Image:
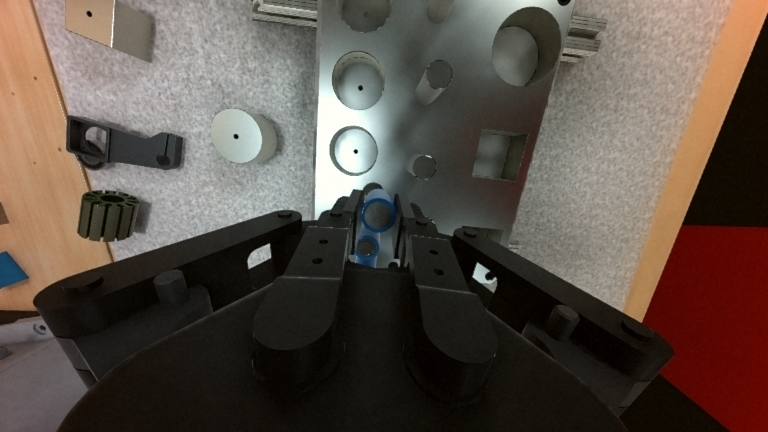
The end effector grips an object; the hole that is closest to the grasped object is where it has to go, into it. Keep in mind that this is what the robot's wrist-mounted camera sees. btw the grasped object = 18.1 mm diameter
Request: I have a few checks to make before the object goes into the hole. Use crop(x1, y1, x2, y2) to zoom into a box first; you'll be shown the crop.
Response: crop(330, 160, 430, 260)
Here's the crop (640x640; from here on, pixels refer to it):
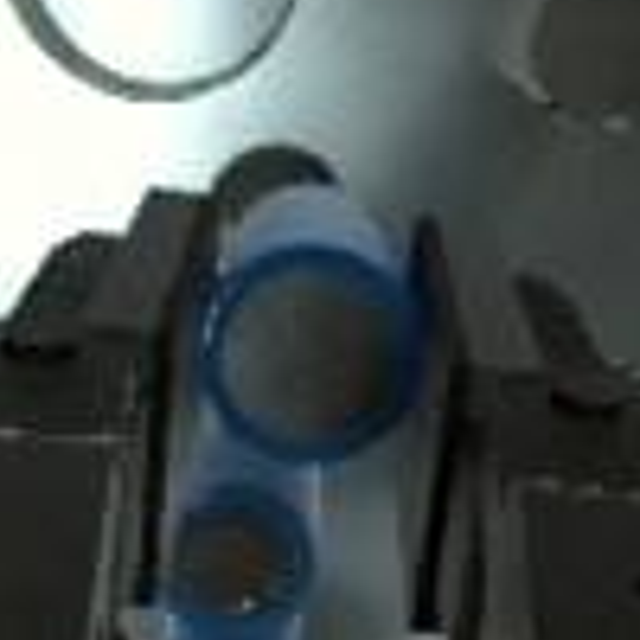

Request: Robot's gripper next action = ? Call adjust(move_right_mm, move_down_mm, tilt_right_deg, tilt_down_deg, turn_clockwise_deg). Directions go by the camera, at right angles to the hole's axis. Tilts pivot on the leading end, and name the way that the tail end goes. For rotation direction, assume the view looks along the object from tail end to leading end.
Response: adjust(-4.3, -2.0, -2, 5, 0)

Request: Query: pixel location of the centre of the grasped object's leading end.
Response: (305, 258)

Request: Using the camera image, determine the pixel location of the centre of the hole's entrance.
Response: (276, 215)

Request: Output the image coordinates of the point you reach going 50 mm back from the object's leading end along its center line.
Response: (308, 328)

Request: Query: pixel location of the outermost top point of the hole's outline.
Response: (275, 145)

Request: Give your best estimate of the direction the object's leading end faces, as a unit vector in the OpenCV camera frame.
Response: [-0.03, -0.19, 0.98]

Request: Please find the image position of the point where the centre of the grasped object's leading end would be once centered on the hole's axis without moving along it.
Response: (269, 242)

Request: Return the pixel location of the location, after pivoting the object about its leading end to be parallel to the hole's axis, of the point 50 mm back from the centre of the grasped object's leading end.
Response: (291, 374)

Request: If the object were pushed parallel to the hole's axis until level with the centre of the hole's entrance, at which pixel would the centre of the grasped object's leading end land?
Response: (308, 230)
